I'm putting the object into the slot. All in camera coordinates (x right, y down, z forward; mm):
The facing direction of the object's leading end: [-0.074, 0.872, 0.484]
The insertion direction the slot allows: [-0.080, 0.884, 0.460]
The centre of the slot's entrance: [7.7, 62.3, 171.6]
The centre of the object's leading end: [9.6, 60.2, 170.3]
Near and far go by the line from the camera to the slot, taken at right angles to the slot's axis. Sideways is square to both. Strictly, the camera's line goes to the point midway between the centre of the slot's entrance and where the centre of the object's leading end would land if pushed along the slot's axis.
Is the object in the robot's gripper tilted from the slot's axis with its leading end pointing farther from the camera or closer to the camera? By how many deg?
farther, 2°
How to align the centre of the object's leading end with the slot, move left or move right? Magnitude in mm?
left, 1.8 mm
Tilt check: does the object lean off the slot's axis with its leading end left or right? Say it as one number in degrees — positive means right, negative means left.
0
